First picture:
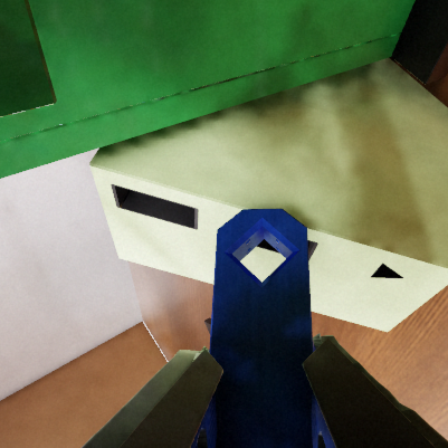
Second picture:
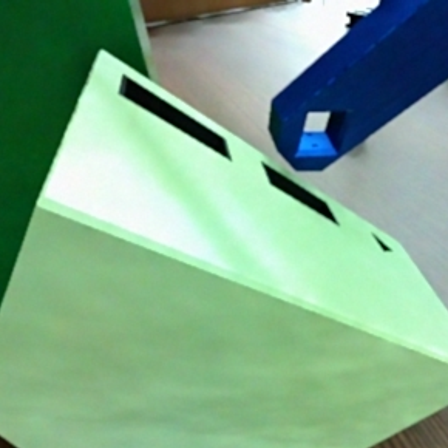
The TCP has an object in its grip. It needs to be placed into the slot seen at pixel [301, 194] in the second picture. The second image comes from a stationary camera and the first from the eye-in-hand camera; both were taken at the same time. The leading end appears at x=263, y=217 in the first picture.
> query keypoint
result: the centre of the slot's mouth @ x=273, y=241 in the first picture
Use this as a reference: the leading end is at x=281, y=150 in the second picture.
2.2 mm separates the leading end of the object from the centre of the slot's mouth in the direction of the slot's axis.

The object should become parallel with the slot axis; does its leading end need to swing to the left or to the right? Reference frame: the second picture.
right

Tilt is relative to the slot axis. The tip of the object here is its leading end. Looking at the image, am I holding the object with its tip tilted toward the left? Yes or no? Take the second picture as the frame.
Yes

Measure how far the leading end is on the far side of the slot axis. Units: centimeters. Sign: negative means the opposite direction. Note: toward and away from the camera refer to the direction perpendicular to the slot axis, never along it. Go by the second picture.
0.90

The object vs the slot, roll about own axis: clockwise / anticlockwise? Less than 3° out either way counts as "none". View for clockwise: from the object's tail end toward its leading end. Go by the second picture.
anticlockwise

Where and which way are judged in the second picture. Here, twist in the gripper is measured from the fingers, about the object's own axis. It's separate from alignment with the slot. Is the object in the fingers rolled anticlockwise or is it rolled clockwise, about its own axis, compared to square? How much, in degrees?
2° anticlockwise
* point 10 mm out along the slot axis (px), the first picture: x=262, y=278
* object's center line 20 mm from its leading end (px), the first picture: x=262, y=310
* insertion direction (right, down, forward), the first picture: [0.19, -0.80, 0.57]
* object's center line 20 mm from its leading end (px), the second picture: x=360, y=87
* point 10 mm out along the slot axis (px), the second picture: x=334, y=155
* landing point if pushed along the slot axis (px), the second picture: x=275, y=158
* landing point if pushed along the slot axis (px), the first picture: x=266, y=209

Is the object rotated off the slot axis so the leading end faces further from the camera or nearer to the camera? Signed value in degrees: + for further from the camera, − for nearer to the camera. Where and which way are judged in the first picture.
-5

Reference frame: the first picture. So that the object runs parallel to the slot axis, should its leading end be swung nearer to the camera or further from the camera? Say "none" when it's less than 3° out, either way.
further
